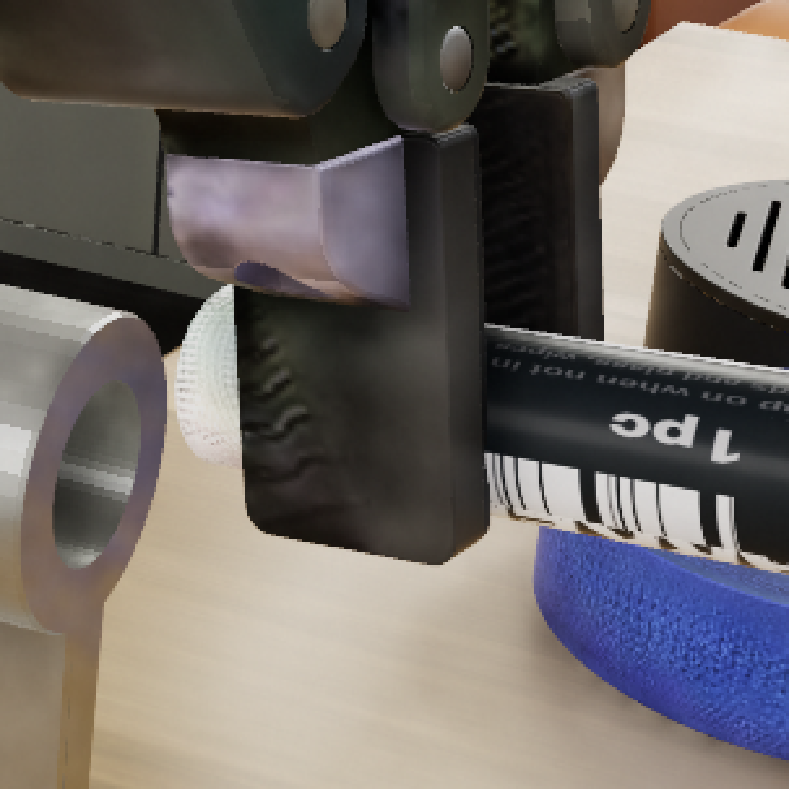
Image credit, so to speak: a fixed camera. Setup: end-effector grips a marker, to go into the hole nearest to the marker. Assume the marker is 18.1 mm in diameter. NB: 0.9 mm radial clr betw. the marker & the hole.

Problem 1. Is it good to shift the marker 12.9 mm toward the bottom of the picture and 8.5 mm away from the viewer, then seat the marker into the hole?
Not yet. Swing the marker's back end 15 degrees away from the viewer, pivoting on its leading end. Then make that move, and push it straight in.
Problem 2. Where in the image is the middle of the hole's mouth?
(98, 474)
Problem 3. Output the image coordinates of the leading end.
(229, 373)
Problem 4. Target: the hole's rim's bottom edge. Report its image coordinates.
(75, 569)
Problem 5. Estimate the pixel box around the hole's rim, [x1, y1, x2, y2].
[52, 380, 140, 568]
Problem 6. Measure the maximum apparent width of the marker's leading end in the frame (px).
184 px
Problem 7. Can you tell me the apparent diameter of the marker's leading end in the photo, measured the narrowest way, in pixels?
105 px
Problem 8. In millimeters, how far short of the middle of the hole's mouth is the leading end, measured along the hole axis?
14.6 mm
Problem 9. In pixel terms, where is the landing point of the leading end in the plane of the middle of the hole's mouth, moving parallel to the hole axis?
(95, 343)
